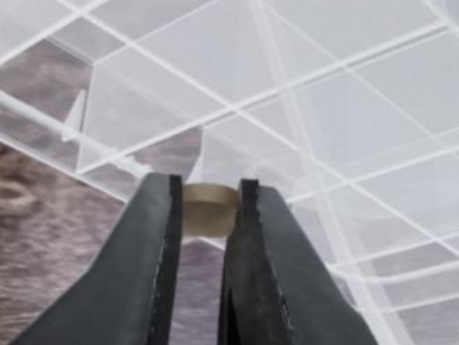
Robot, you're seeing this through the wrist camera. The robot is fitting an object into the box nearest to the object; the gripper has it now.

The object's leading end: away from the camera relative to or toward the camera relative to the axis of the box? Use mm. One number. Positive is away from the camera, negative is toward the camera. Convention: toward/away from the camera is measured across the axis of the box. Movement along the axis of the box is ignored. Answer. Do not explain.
0.1
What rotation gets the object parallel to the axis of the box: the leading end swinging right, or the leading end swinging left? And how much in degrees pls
0°
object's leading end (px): [207, 192]
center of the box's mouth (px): [210, 178]
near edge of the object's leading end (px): [209, 173]
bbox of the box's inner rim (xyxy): [79, 110, 345, 230]
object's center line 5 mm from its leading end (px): [205, 224]
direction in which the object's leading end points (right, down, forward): [0.06, -0.90, 0.43]
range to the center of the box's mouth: 13.3 cm
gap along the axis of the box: 2.3 mm
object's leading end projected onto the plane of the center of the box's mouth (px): [208, 178]
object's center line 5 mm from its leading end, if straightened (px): [205, 224]
